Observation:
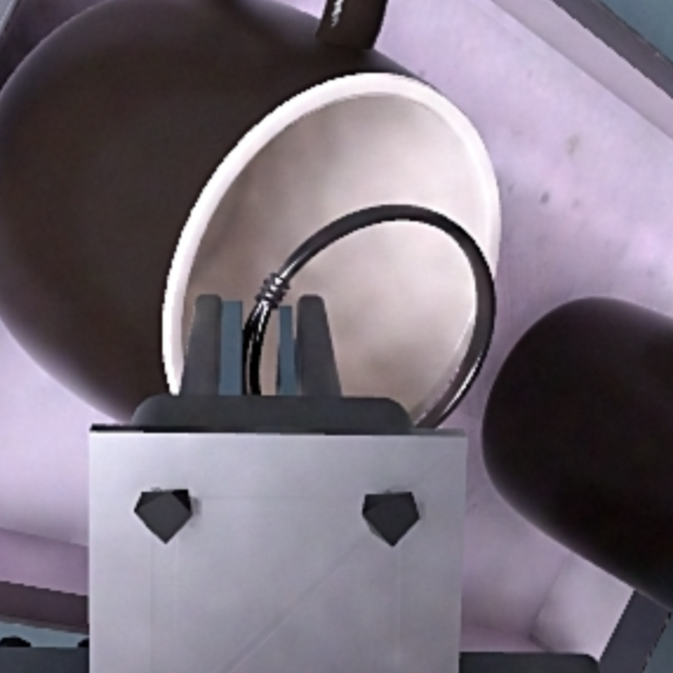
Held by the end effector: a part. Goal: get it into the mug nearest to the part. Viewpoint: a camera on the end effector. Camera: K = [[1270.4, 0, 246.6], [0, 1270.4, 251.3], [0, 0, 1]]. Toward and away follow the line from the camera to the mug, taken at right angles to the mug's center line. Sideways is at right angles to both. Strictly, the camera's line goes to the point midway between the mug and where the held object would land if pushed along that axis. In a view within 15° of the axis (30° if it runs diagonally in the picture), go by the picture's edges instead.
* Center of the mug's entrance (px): [349, 287]
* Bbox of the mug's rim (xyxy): [183, 96, 489, 468]
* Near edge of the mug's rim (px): [214, 213]
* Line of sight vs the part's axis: 41.7 degrees
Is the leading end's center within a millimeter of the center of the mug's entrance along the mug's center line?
No
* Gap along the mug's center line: 10.4 mm
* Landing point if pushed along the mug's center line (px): [320, 316]
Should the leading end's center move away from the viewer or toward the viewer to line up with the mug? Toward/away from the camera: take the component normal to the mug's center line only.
Away
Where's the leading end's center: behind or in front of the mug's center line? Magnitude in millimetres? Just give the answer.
In front, 2.8 mm
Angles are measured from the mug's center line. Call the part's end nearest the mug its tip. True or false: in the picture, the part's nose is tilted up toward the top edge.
True
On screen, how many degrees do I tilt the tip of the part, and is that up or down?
6.6°, down
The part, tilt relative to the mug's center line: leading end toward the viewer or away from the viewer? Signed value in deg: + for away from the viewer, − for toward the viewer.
6.1
